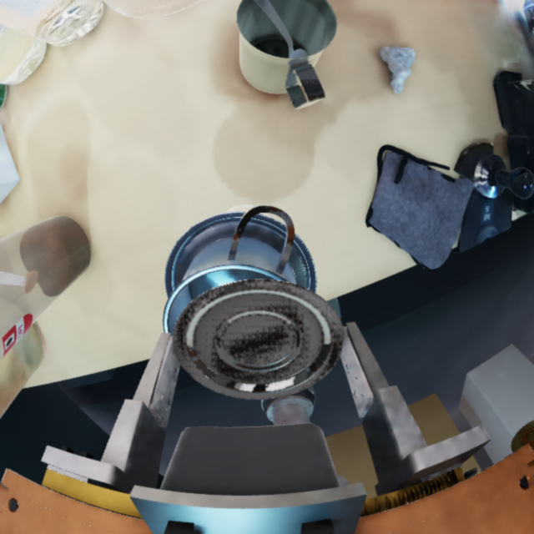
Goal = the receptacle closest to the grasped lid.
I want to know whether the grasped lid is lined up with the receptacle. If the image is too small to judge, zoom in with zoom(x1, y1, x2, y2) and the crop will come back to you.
zoom(120, 180, 400, 460)
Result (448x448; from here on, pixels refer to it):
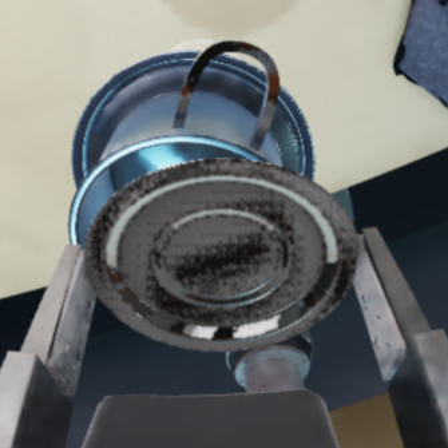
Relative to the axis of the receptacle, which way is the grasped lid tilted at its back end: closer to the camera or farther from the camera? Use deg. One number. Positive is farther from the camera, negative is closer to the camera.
6.0
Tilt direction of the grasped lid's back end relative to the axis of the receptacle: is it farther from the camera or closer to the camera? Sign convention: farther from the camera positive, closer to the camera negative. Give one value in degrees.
6.0
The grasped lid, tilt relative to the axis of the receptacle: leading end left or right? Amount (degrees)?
Right, 0.2°
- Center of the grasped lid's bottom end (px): (221, 257)
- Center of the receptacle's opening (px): (186, 246)
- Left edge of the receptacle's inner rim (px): (77, 240)
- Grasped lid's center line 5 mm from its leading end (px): (222, 270)
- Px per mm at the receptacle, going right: 3.5
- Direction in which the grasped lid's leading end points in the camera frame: [-0.04, -0.48, 0.87]
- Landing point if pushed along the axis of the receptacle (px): (221, 245)
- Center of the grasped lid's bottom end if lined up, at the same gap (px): (185, 258)
